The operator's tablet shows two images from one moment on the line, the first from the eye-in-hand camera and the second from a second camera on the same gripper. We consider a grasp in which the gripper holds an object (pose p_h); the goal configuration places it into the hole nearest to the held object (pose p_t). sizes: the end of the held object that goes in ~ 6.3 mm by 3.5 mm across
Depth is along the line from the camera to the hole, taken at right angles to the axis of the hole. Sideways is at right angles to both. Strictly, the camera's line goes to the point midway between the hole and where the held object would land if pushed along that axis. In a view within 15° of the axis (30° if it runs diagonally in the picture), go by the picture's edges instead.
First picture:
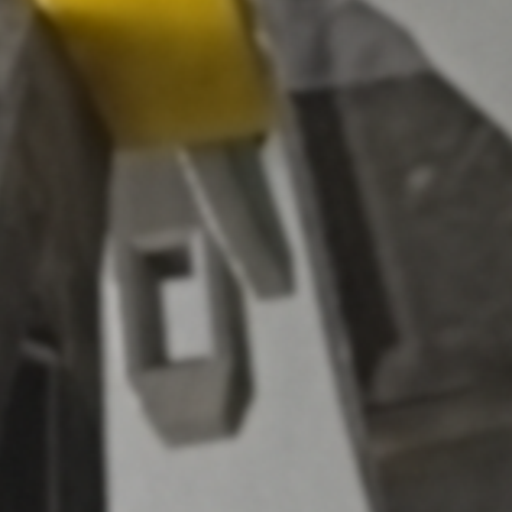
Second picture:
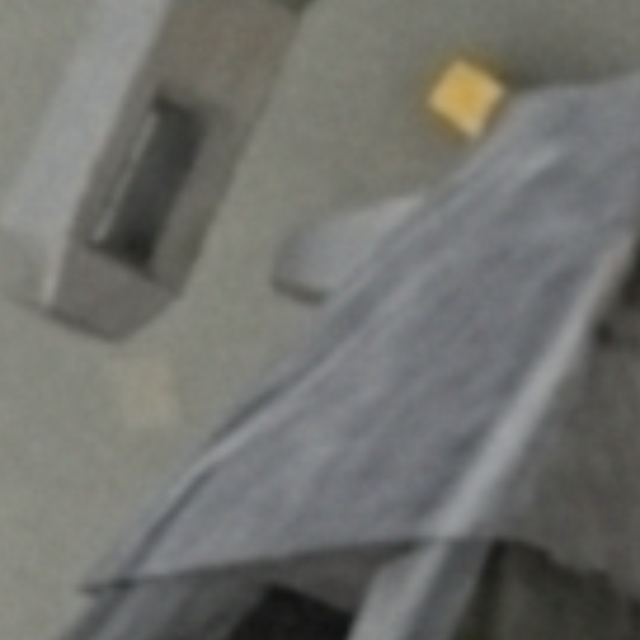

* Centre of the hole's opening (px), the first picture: [170, 298]
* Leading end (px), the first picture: [274, 280]
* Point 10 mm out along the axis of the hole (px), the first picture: [139, 251]
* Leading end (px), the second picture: [293, 266]
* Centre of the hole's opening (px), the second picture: [161, 180]
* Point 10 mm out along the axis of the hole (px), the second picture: [248, 192]
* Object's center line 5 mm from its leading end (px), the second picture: [343, 263]
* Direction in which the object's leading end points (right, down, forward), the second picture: [-0.57, 0.06, 0.82]
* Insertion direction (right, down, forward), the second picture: [-0.52, -0.07, 0.85]
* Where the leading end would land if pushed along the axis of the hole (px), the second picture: [265, 261]
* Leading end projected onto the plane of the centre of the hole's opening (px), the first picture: [283, 295]

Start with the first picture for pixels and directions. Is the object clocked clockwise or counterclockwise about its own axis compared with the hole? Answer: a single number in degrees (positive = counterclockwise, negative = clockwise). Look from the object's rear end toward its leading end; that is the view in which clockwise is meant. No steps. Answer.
-2

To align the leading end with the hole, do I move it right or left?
Left

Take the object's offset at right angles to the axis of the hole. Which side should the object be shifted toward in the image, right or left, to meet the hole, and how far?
Left, 7.6 mm

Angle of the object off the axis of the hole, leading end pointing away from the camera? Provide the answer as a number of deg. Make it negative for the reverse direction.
-8

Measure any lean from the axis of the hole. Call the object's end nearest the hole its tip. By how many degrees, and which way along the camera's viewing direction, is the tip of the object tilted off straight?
8° toward the camera

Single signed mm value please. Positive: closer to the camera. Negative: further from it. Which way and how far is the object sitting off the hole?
4.6

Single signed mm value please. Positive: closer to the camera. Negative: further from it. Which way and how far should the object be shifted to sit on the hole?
-4.6

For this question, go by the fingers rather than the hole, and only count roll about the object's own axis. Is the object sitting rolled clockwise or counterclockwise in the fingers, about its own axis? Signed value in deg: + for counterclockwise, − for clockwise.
-3

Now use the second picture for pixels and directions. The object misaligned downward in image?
Yes

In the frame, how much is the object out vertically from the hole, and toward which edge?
3.8 mm, toward the bottom edge
